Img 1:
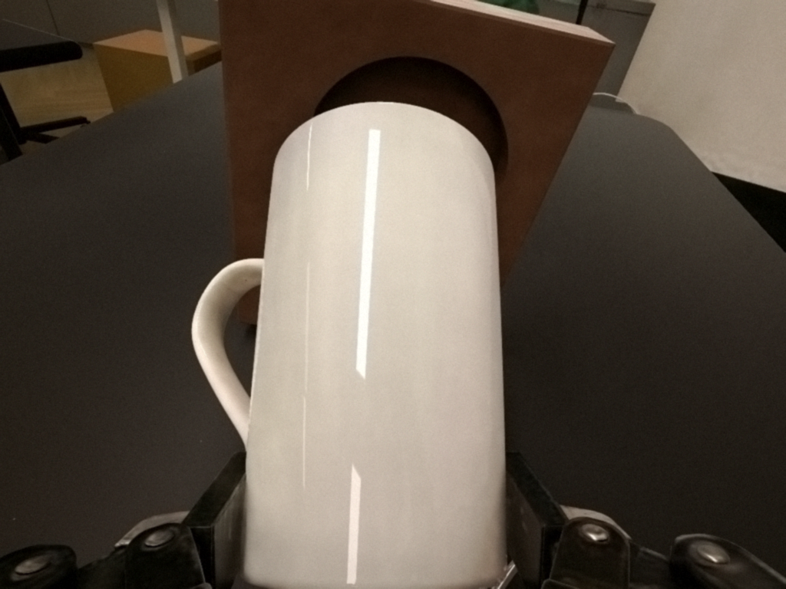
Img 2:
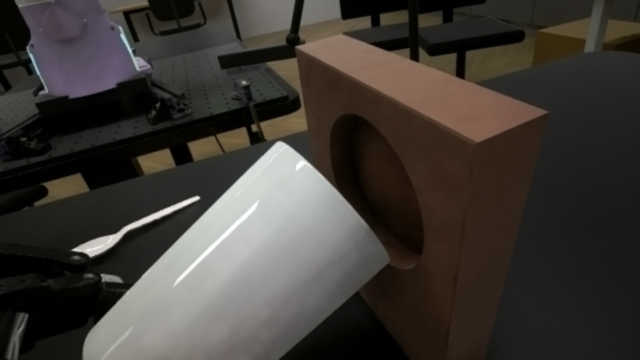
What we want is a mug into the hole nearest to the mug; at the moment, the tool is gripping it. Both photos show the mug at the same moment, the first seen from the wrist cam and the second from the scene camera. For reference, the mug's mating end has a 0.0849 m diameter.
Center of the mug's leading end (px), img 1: (384, 190)
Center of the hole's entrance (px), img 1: (405, 169)
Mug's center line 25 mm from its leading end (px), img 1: (382, 243)
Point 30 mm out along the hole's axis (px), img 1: (404, 204)
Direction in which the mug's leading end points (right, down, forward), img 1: [0.01, -0.90, 0.45]
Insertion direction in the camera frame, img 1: [0.02, -0.65, 0.76]
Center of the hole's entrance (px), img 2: (369, 192)
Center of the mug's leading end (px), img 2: (332, 200)
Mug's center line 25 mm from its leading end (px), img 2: (298, 233)
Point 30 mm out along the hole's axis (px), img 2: (319, 214)
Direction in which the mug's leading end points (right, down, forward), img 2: [0.73, -0.67, 0.13]
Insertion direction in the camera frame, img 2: [0.88, -0.36, 0.31]
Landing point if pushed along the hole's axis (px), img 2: (361, 188)
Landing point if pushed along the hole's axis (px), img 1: (385, 170)
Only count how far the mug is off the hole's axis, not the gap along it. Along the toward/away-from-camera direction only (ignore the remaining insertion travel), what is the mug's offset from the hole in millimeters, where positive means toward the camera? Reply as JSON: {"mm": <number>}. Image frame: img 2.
{"mm": -7}
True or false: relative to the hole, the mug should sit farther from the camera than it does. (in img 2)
False
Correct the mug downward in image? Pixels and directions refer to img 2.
Yes
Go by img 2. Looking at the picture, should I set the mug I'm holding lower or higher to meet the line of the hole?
lower
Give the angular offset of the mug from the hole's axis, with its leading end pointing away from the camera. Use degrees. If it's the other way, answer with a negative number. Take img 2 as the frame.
-12
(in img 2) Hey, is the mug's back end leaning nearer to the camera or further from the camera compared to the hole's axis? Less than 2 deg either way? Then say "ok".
Further
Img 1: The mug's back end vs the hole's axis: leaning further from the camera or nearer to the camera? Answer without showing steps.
Further
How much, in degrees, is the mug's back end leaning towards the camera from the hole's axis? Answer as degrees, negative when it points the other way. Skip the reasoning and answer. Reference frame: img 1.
-23
